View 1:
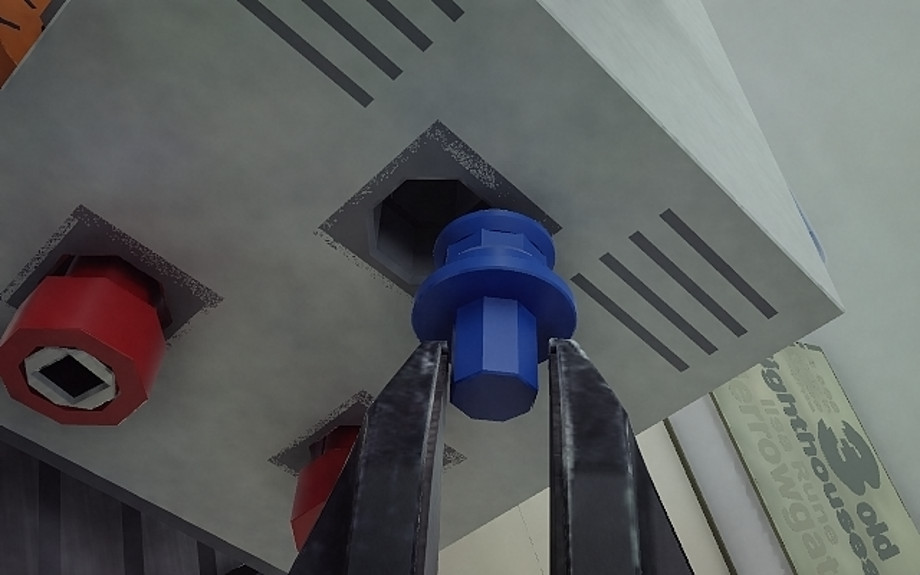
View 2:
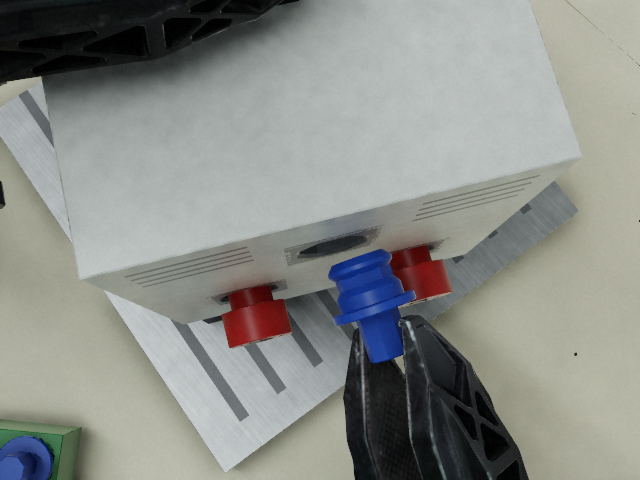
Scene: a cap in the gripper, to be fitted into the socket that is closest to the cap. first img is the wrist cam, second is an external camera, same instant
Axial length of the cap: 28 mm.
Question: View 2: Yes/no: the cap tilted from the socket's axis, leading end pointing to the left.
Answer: Yes

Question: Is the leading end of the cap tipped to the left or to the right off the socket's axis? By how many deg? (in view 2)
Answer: 5° left

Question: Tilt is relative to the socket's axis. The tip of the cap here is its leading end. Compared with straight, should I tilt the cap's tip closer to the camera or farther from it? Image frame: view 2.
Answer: Farther from the camera.

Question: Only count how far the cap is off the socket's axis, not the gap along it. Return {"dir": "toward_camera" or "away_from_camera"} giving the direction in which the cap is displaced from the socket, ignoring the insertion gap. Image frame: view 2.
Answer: {"dir": "toward_camera"}

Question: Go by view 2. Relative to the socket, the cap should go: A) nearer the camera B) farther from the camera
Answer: B

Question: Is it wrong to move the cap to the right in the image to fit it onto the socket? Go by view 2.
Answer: Yes

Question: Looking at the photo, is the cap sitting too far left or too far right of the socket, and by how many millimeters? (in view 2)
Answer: Too far right, 5.9 mm
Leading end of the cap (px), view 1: [494, 244]
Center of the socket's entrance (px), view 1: [433, 231]
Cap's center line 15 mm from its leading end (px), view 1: [493, 321]
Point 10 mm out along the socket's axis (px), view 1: [431, 271]
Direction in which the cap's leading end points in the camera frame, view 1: [0.03, -0.74, 0.67]
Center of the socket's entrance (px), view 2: [331, 246]
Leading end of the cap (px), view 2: [356, 257]
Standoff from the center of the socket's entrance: 0.61 cm
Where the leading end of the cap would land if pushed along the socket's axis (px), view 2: [351, 236]
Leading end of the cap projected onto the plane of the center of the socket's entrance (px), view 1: [493, 220]
